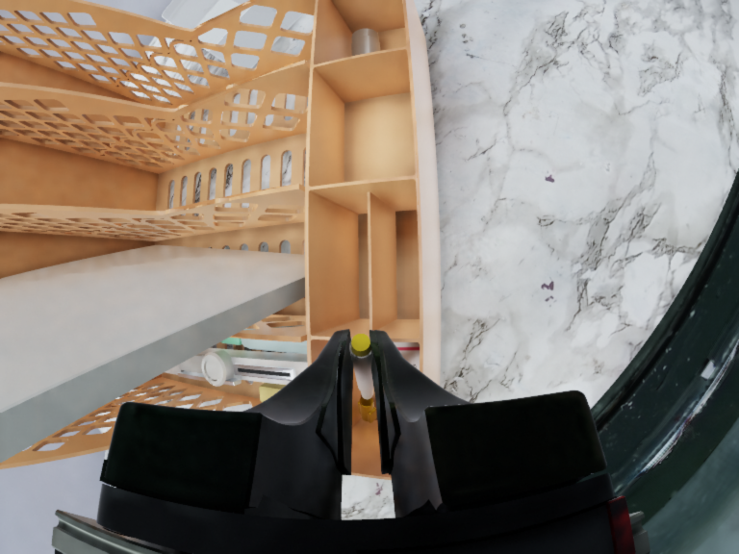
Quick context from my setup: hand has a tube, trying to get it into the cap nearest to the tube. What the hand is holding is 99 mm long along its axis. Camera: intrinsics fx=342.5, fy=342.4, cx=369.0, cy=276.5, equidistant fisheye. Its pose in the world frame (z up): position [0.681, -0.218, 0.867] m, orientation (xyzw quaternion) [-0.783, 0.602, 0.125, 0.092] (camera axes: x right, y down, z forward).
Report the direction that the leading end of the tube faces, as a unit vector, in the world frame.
[-0.57, 0.10, -0.82]

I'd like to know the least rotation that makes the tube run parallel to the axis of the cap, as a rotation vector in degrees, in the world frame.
[-4, 12, 4]

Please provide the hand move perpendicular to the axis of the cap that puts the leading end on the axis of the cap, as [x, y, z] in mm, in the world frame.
[1.5, 2.4, -1.6]

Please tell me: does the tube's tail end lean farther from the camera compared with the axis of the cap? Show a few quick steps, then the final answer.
If it were straight, the tube would be seen about 25° from end-on
It's seen about 12° from end-on
Its tail end leans 25 - 12 = 13° closer to the camera, so its leading end points farther from the camera
Final answer: no

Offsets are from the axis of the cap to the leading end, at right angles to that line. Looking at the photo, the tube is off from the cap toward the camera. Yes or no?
Yes

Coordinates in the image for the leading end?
[367, 393]

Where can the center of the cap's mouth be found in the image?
[366, 400]

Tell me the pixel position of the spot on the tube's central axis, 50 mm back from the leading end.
[364, 374]

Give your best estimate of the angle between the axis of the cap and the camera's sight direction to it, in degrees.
24 deg

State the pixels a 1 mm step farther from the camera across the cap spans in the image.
1.3

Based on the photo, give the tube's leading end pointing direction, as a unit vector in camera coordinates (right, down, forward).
[0.02, 0.51, 0.86]

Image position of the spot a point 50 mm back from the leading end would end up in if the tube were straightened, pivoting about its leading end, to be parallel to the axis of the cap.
[363, 353]

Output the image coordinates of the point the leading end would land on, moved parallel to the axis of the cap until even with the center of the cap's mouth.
[368, 404]
